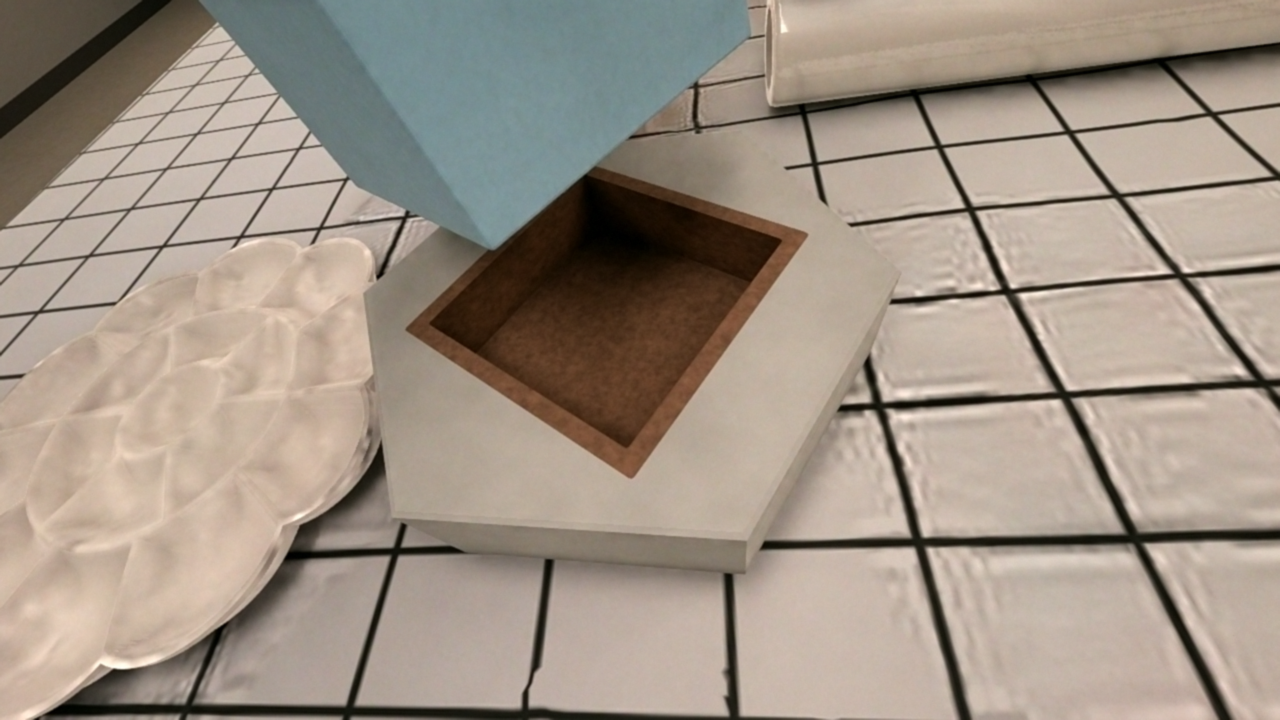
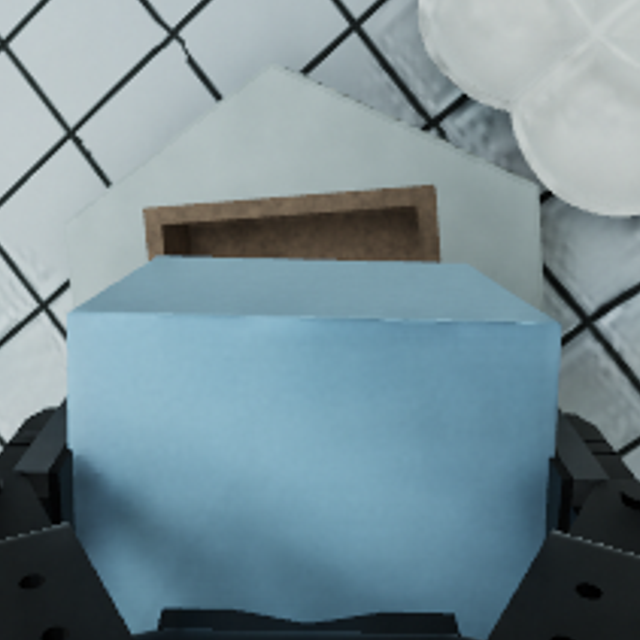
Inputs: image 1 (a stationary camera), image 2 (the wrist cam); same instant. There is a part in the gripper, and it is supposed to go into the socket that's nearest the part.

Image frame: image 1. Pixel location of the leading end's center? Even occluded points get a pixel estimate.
[534, 121]
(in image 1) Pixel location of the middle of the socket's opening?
[601, 282]
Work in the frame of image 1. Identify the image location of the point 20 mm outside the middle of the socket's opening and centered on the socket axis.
[583, 228]
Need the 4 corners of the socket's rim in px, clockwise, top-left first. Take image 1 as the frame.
[427, 323], [584, 173], [783, 239], [628, 449]
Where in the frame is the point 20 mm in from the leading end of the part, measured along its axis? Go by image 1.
[485, 24]
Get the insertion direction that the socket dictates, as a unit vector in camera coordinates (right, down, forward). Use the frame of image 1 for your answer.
[0.17, 0.54, 0.82]
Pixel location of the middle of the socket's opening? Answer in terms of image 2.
[295, 344]
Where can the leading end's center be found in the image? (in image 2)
[308, 410]
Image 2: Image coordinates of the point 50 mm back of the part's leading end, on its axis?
[308, 495]
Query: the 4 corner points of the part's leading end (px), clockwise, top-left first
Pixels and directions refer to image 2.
[156, 255], [470, 262], [455, 559], [156, 549]
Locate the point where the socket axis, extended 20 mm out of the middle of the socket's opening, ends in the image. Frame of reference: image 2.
[278, 361]
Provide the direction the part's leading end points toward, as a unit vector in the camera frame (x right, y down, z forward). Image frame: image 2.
[0.02, -0.13, 0.99]
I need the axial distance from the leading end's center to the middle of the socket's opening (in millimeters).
42.3 mm
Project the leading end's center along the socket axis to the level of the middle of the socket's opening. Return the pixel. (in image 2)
[339, 364]
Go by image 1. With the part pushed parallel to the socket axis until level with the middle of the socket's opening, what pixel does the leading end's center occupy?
[583, 254]
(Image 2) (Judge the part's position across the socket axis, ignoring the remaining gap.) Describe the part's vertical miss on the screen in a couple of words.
Too far down
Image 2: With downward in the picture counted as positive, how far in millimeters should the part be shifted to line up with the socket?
-5.2 mm
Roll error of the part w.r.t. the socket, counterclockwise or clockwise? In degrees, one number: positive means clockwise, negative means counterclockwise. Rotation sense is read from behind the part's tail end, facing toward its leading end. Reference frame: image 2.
6
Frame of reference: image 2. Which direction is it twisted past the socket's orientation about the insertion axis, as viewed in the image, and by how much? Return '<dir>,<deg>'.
clockwise,6
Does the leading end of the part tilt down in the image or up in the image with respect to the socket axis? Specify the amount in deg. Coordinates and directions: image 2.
Down, 1°
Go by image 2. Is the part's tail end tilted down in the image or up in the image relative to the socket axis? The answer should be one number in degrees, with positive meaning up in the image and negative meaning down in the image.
1
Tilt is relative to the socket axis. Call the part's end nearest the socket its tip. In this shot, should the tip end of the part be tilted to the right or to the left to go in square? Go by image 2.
It should be tilted to the right.
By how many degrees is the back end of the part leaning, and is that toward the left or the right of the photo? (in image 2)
12°, toward the right.
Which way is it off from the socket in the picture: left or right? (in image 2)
Right
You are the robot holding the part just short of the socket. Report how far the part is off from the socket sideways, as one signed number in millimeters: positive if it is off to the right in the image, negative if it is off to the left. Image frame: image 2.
+12.9 mm
